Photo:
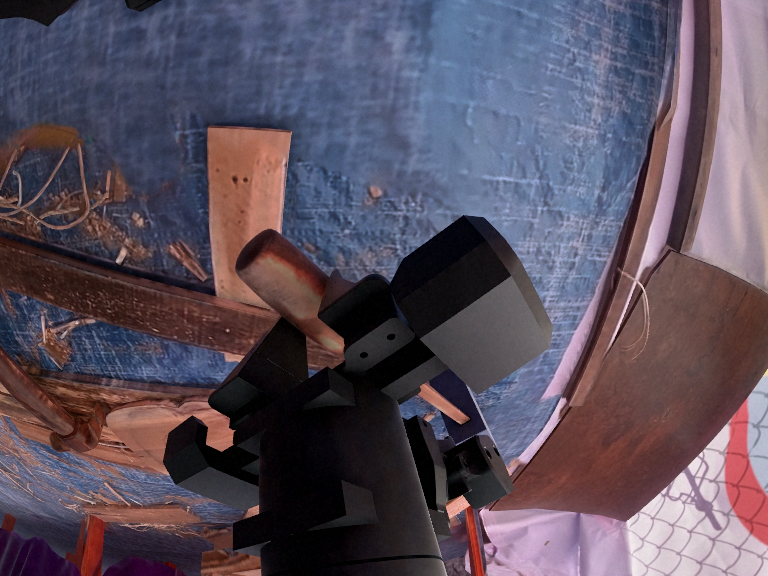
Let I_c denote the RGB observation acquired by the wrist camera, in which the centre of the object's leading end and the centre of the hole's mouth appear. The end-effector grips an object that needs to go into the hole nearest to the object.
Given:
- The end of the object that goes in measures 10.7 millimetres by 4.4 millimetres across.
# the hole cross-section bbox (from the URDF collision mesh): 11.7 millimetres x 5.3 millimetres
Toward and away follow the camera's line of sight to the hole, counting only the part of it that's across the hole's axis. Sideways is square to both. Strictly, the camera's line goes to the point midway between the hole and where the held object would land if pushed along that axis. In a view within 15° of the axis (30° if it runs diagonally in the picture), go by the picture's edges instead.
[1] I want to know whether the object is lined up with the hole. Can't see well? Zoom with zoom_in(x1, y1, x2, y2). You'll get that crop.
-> zoom_in(420, 370, 520, 470)
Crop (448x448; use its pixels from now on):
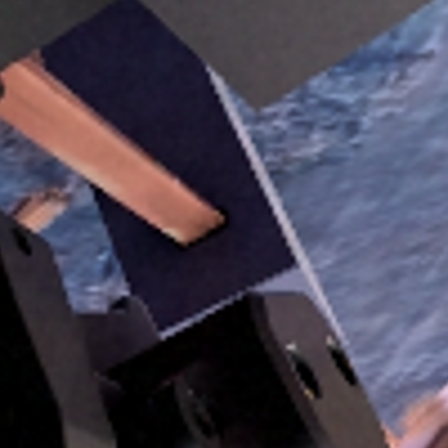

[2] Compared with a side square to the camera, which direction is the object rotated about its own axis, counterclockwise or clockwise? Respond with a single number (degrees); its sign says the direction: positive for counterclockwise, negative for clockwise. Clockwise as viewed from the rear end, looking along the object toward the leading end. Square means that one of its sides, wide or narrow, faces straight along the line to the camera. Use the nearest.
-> -24

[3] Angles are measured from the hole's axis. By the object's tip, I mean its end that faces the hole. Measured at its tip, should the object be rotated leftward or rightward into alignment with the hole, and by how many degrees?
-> Leftward, 9°

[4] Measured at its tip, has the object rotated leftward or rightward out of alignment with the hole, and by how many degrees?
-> Rightward, 9°

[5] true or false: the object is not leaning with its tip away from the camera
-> false

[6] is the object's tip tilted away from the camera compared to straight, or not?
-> yes
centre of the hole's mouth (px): (201, 228)
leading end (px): (204, 231)
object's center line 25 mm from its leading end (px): (155, 192)
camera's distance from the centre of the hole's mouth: 35.7 cm
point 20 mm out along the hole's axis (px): (173, 186)
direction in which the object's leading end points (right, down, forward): [0.57, 0.59, 0.58]
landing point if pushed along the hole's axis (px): (207, 235)
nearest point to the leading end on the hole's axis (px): (199, 224)
